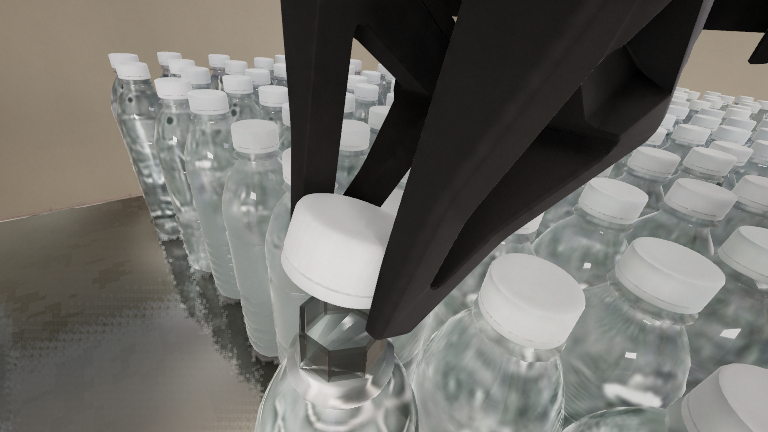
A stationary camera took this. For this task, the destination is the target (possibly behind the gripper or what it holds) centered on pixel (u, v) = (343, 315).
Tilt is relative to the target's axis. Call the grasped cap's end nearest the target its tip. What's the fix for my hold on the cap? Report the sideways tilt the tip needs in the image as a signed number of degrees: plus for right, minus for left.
16°
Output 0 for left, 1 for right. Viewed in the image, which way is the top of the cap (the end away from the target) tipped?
1
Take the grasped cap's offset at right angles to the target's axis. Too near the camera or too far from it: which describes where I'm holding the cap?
Too far from it.
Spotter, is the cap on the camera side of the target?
No
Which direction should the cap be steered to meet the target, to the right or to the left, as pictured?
It should be steered to the right.
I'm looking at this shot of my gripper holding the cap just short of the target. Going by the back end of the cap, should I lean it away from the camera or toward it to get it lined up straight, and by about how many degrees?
Toward the camera, 12°
